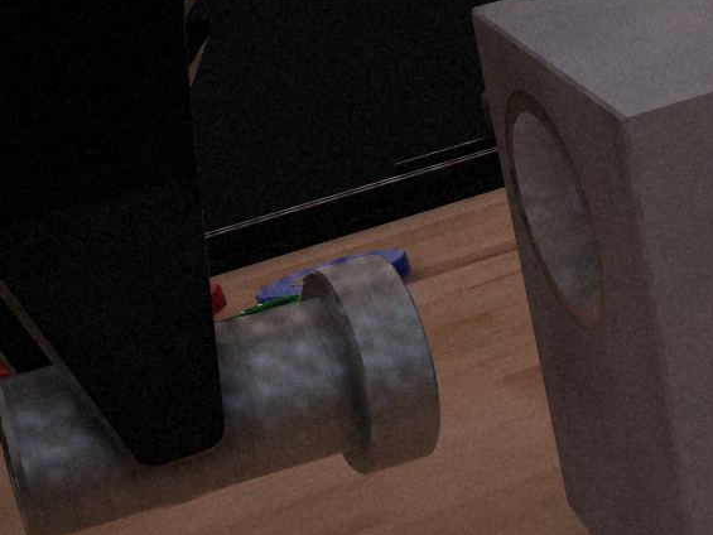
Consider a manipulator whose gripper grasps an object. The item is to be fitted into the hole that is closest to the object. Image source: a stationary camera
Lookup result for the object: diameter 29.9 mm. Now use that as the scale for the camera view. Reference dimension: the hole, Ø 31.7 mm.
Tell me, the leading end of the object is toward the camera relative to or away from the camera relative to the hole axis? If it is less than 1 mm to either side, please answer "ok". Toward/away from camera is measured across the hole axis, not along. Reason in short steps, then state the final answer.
Leading end at [401, 354], hole at [552, 210]
Gap along the axis ≈ 30.3 mm
Pushed straight in, it lands at [593, 289]
Its miss has a component of 14.7 px toward the camera
Scale that way ≈ 1.78 px/mm
Offset = 14.7 / 1.78 = 8.3 mm
So: toward

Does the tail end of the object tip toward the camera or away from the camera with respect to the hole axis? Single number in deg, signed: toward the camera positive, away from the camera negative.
7
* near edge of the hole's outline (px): [579, 199]
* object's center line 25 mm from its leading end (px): [230, 402]
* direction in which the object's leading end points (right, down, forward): [0.88, -0.22, 0.43]
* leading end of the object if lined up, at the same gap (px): [365, 270]
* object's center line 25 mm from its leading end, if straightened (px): [230, 412]
